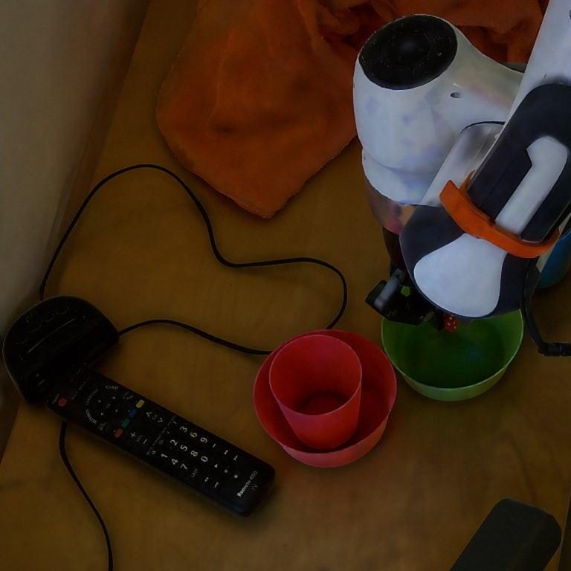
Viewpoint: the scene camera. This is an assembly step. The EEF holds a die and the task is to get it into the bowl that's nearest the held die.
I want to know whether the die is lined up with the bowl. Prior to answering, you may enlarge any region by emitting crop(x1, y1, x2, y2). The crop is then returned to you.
crop(290, 240, 570, 520)
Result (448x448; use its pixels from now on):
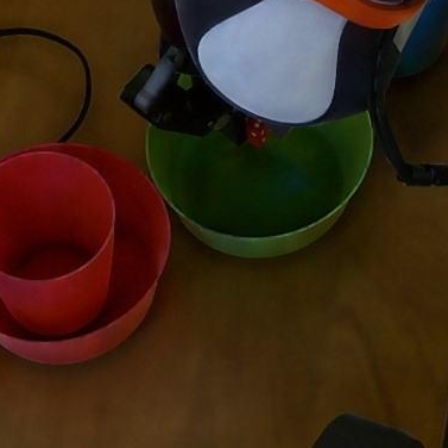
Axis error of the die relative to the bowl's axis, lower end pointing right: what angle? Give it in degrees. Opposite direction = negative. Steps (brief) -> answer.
Lower end at (256, 131)
10 mm back along its center line: (255, 122)
If it were straight, that would be at (255, 121)
The difference has a component of 0.1 px left
At about 1.93 px/mm, that's 0.1 / 1.93 = 0.1 mm
Its tail end leans asin(0.1 / 10) = 1° that way, so its lower end points right
=> 1
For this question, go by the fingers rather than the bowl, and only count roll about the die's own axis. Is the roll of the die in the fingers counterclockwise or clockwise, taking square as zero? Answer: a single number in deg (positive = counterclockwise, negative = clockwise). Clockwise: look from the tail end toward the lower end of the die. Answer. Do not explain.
13
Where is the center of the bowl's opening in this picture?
(259, 140)
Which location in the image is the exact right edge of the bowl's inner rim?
(370, 125)
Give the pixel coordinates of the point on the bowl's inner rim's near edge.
(272, 237)
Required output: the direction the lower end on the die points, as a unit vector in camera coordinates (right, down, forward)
[0.14, 0.52, 0.84]
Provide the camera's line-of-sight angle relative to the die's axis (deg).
31 deg
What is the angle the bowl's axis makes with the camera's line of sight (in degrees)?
31 deg
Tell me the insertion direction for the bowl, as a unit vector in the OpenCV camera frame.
[0.13, 0.53, 0.84]
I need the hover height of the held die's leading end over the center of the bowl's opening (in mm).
6.8 mm
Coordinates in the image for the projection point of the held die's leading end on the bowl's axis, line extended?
(258, 133)
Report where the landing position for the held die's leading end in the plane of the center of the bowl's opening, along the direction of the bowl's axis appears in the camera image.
(257, 138)
